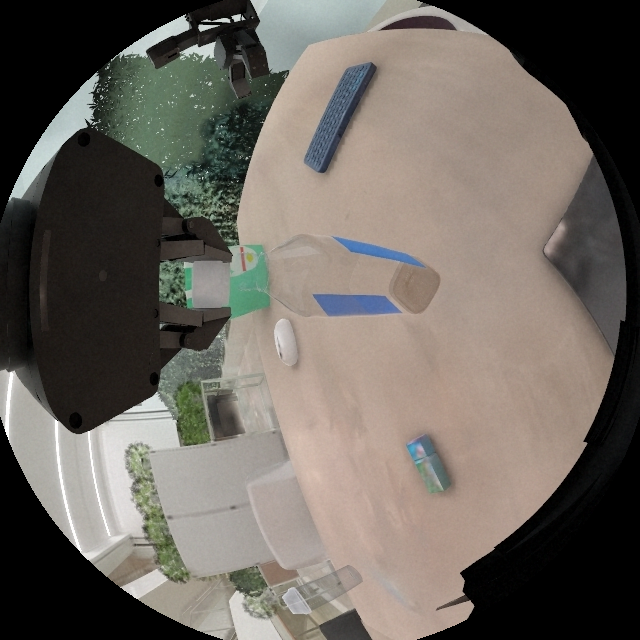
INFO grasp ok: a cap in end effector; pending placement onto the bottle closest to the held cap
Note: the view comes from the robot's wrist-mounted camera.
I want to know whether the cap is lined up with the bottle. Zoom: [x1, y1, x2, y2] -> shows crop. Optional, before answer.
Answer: [170, 220, 280, 330]
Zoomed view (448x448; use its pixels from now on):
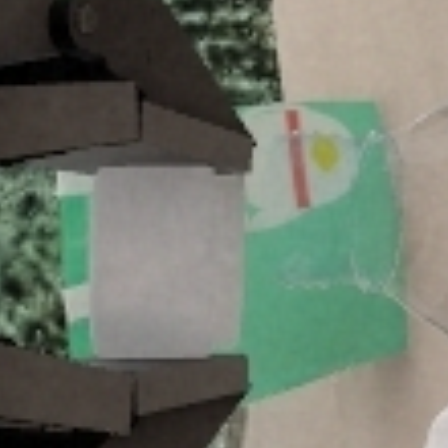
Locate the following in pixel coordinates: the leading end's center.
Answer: (235, 261)
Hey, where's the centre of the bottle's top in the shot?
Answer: (284, 208)
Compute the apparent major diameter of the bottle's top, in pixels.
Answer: 157
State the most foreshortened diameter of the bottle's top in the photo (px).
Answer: 32
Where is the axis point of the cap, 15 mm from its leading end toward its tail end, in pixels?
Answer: (148, 261)
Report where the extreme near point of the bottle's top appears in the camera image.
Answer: (302, 206)
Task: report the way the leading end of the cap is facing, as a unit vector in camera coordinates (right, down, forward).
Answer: [0.88, -0.03, 0.48]
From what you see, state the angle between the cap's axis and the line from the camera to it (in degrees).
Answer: 84.5
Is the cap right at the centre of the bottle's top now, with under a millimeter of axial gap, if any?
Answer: No
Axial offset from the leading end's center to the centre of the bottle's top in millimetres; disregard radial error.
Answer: 8 mm
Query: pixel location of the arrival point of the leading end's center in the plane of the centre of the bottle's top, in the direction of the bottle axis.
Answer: (280, 261)
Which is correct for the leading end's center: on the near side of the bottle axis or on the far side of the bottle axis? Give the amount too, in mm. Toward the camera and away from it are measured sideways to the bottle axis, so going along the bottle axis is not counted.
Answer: Can't tell exactly from this view: probably between 9 mm to the near side and 6 mm to the far side. I'd look again from closer, or from another side.
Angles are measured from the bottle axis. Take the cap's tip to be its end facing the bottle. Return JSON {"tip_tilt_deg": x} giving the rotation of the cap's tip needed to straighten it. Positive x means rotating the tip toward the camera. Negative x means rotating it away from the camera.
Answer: {"tip_tilt_deg": -3.6}
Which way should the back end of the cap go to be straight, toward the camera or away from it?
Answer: Toward the camera, by 3.6°.
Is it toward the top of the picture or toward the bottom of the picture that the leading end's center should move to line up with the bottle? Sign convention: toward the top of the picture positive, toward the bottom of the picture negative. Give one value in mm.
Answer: 9
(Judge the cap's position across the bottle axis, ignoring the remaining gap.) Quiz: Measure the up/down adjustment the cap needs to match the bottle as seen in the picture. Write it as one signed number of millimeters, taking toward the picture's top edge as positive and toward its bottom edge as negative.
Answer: +9 mm
